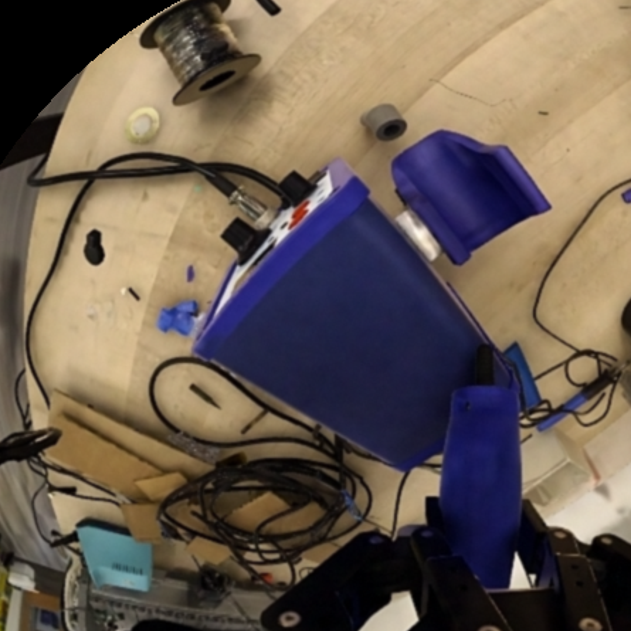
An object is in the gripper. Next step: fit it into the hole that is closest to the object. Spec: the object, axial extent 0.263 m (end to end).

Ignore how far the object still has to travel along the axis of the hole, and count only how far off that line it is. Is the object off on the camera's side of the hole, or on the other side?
the other side
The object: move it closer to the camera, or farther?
Closer
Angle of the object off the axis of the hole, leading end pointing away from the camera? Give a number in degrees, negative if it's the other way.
+21
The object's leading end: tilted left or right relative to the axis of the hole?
right
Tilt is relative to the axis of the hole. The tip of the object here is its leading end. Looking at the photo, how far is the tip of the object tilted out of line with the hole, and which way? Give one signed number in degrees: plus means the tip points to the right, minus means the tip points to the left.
21°
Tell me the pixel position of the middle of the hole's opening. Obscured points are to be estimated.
[391, 130]
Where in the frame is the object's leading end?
[484, 345]
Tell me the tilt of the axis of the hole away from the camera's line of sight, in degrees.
49 deg
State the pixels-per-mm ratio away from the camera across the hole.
1.1
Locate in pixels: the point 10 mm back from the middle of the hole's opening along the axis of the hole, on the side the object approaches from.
[398, 141]
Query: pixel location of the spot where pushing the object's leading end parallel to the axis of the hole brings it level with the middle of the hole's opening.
[380, 141]
